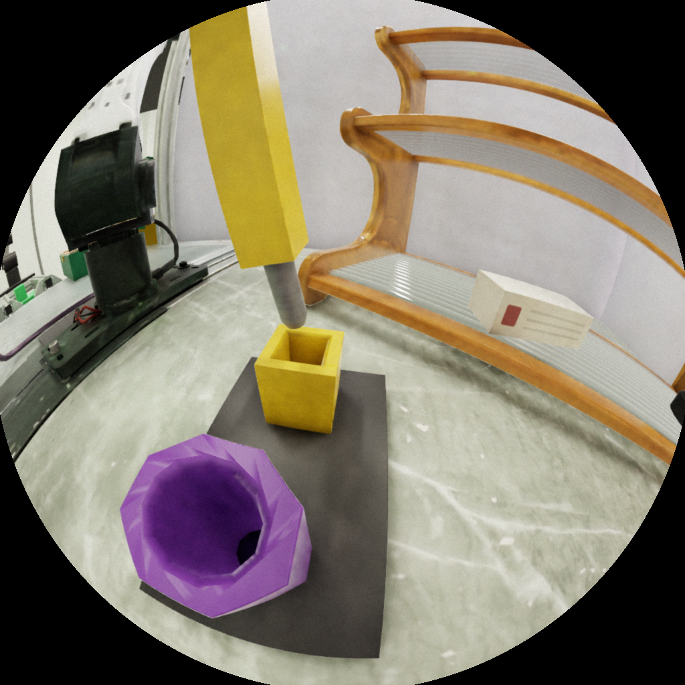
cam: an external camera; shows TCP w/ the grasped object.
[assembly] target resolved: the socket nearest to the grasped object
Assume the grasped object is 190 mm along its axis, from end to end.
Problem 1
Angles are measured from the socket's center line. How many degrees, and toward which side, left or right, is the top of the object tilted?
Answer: 13 degrees, left
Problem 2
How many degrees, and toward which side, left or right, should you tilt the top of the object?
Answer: 13 degrees, right
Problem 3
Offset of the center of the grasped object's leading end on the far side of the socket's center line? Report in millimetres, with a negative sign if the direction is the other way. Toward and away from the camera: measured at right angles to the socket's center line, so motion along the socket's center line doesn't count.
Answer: -5.5
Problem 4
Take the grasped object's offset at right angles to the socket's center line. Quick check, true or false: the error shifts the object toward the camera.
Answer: True
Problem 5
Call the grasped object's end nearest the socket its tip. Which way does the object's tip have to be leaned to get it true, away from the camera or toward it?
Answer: Toward
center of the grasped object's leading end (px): (296, 323)
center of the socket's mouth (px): (303, 346)
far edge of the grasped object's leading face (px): (296, 317)
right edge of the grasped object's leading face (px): (307, 321)
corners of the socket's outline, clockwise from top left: (286, 330), (330, 336), (323, 364), (271, 357)
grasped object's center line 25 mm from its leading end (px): (273, 243)
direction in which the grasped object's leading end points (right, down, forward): [0.13, 0.75, 0.65]
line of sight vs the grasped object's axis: 56 deg
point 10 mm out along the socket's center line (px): (303, 320)
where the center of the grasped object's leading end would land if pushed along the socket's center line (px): (297, 356)
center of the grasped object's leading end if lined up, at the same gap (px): (303, 315)
